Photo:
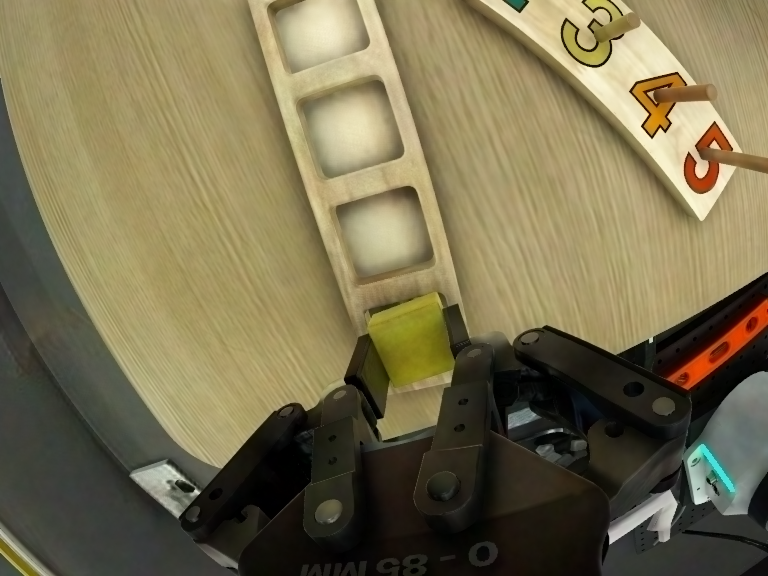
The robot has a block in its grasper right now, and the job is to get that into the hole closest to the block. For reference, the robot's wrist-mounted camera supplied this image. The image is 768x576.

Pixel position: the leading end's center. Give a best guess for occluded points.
(416, 332)
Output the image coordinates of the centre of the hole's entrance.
(413, 336)
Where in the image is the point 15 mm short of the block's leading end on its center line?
(415, 346)
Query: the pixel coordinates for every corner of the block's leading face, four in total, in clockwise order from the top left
(371, 314), (436, 290), (459, 350), (397, 371)
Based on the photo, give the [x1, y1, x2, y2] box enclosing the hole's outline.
[362, 290, 461, 376]
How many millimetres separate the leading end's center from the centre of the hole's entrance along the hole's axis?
10 mm
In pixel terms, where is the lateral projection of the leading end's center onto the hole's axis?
(413, 345)
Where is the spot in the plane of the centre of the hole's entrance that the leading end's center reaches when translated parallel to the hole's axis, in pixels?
(416, 323)
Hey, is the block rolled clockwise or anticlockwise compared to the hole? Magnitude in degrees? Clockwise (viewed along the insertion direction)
anticlockwise, 7 degrees
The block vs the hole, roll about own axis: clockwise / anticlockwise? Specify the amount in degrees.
anticlockwise, 7 degrees
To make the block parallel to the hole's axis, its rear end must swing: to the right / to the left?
right
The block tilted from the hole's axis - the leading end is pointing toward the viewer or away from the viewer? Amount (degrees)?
away, 5 degrees
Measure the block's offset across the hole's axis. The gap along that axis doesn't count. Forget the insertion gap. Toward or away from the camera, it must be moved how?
Away from the camera
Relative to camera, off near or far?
Near
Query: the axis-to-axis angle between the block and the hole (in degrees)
6 degrees
